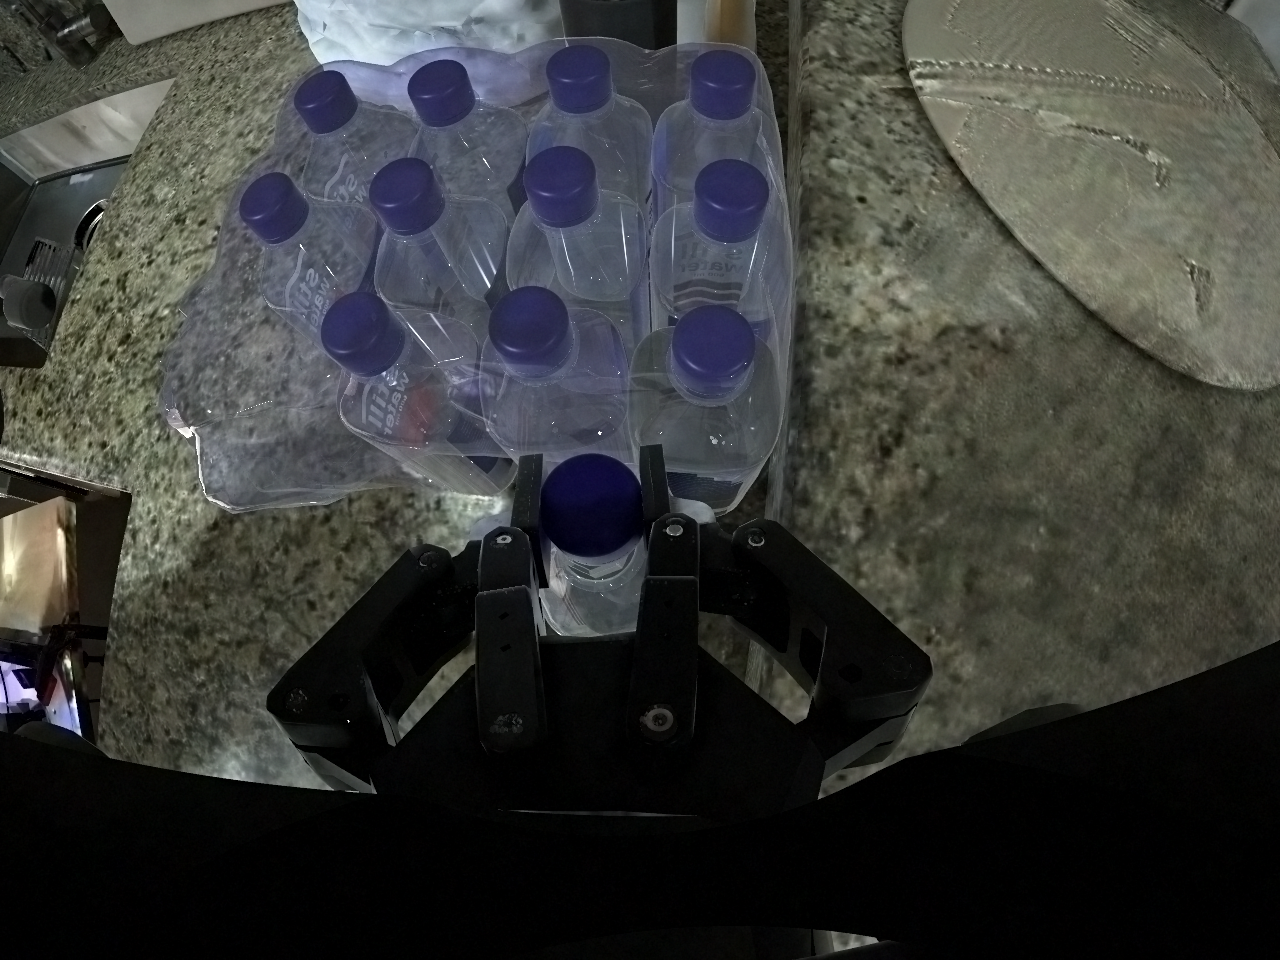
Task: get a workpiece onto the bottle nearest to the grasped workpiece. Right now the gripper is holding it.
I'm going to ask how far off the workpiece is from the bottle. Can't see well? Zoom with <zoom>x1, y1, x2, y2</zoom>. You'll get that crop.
<zoom>540, 430, 710, 600</zoom>
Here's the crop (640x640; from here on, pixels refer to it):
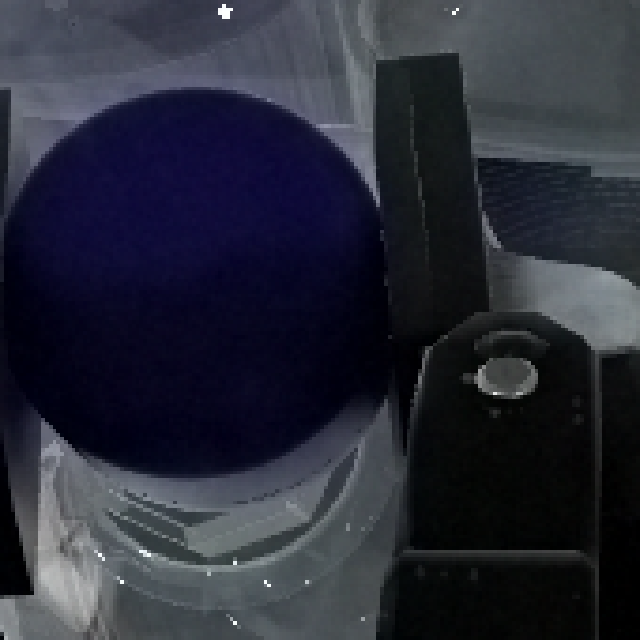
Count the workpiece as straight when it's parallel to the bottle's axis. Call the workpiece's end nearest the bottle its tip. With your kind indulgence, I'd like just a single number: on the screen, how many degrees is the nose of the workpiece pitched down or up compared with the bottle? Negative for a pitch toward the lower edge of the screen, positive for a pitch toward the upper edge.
-4°
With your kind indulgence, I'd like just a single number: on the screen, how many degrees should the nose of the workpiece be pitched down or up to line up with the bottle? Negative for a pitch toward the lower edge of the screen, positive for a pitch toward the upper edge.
+4°
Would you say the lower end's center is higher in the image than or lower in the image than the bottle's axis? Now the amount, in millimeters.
Higher, 4.9 mm
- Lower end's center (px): (215, 329)
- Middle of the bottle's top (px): (195, 397)
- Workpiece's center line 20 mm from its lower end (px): (185, 270)
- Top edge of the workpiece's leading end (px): (219, 151)
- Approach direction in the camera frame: [0.03, 0.21, 0.98]
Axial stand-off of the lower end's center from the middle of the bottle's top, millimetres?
Unclear from nearly end-on: probably 1 to 21 mm. A look from the side would settle it.
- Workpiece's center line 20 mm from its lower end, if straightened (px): (188, 287)
